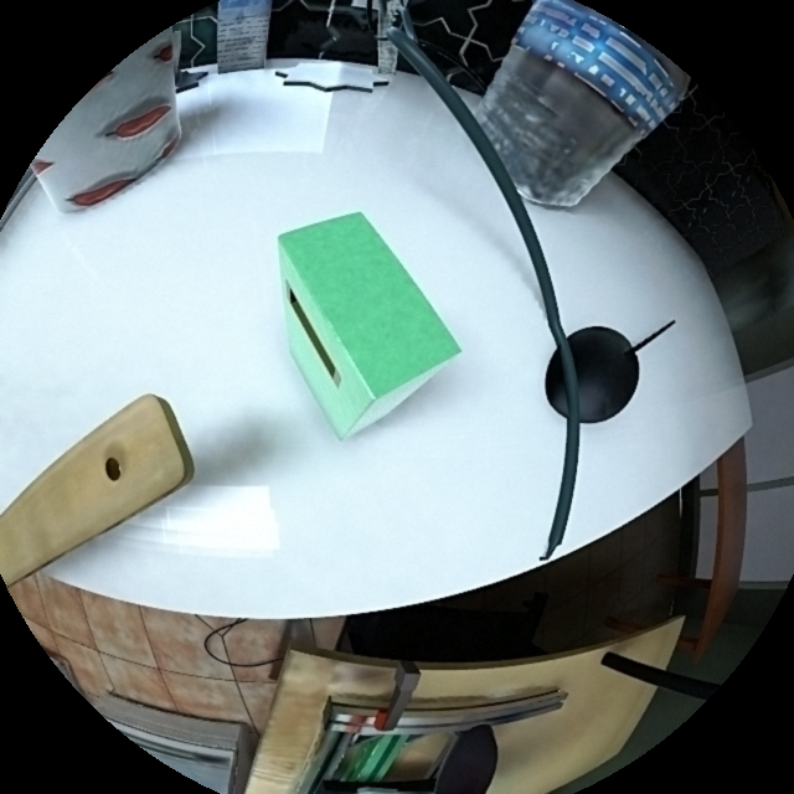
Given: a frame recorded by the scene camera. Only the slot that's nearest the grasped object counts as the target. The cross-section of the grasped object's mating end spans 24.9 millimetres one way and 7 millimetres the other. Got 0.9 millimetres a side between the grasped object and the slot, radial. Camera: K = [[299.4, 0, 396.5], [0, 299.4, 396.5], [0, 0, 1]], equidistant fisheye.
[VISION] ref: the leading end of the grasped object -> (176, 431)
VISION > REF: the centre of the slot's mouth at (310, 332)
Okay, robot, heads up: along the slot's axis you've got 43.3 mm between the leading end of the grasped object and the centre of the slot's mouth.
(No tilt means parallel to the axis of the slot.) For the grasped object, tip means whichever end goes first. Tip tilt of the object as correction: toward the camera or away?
As correction, the tip should be tilted 2° away from the camera.
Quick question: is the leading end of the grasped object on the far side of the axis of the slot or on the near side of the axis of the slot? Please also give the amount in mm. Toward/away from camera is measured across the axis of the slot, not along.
near side, 1.7 mm
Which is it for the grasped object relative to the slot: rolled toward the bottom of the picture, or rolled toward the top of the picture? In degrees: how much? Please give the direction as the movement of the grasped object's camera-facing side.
down, 4°
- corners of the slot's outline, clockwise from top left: (289, 286), (335, 368), (333, 379), (290, 303)
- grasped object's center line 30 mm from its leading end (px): (101, 479)
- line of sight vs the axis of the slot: 78°
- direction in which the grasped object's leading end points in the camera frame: [0.82, -0.46, 0.33]
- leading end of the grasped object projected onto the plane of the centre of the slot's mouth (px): (321, 352)
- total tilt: 2°
